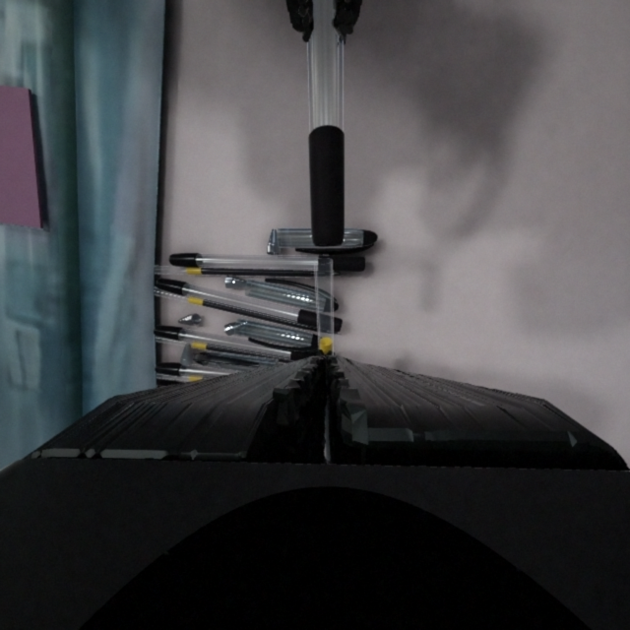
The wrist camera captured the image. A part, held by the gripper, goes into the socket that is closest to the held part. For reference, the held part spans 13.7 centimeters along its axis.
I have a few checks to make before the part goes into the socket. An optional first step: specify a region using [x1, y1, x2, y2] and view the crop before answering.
[270, 210, 410, 350]
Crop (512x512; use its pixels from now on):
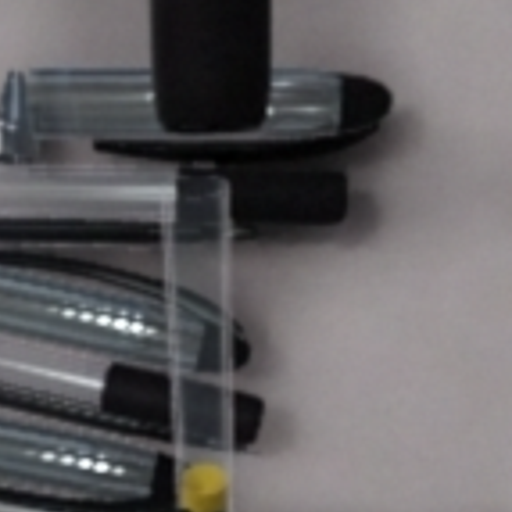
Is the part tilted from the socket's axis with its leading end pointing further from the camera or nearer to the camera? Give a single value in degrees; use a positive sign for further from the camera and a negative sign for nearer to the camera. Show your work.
If it were straight, the part would be seen about 91° from end-on
It's seen about 111° from end-on
Its back end leans 111 - 91 = 20° further from the camera, so its leading end points nearer to the camera
Final answer: -20
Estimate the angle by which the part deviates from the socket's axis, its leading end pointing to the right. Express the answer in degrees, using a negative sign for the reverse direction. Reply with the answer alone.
0
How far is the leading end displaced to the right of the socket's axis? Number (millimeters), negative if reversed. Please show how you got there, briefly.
Leading end at (195, 186), socket at (212, 128)
Gap along the axis ≈ 4.5 mm
Pushed straight in, it lands at (193, 129)
Its miss has a component of 19.1 px to the left
Scale that way ≈ 12.49 px/mm
Offset = 19.1 / 12.49 = 1.5 mm
Final answer: -1.5
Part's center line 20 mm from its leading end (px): (201, 389)
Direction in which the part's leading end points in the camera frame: [-0.05, -0.83, -0.55]
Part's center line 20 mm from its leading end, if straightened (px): (203, 421)
